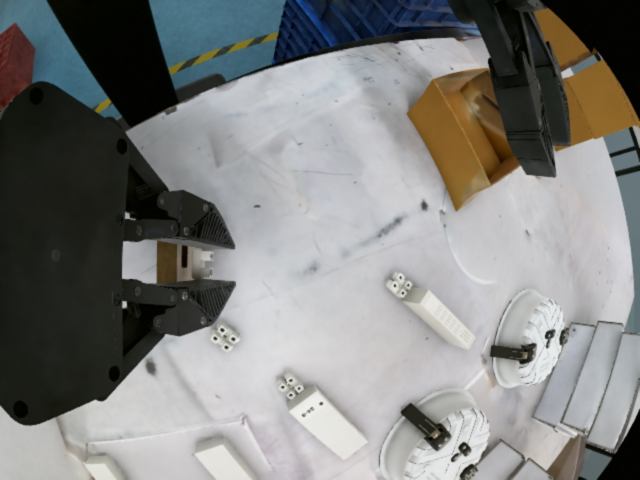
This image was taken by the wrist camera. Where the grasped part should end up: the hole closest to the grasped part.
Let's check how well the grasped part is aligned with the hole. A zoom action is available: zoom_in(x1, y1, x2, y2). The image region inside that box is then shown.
zoom_in(140, 210, 240, 310)
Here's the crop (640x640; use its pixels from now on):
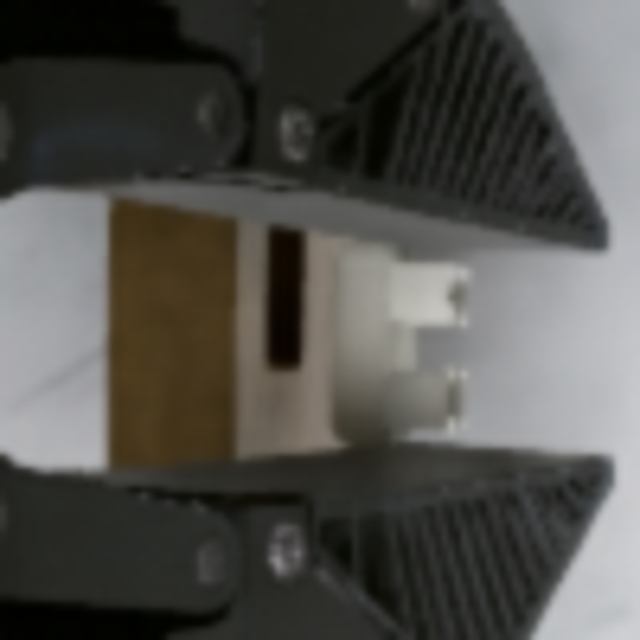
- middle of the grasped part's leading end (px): (341, 343)
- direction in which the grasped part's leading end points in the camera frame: [-0.97, -0.03, -0.25]
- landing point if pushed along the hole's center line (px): (290, 342)
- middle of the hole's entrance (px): (286, 260)
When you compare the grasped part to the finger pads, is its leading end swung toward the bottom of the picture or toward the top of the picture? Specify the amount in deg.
0 degrees
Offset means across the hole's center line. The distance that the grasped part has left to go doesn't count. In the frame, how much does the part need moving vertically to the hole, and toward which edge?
9.3 mm, toward the top edge
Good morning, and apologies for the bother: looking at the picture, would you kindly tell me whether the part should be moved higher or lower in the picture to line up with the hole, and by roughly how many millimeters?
Higher, by 9.3 mm
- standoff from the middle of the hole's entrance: 0.0062 m
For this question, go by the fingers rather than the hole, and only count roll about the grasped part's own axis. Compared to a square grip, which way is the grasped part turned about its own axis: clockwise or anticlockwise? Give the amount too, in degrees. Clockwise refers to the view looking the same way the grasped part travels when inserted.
0 degrees
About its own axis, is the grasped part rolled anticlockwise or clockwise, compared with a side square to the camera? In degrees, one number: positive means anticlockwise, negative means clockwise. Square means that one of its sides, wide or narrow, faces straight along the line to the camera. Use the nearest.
0
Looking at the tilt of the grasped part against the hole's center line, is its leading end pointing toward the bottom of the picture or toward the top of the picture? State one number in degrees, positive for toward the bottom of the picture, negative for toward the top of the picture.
-1
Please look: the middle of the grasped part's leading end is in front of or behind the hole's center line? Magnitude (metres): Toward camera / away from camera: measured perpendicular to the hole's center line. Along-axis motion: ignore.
Hard to tell from this view: probably between 0.0090 m in front and 0.0060 m behind. A closer look or another angle would help.
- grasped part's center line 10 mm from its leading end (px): (425, 346)
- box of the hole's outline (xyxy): [264, 139, 308, 373]
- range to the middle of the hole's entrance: 20.9 cm
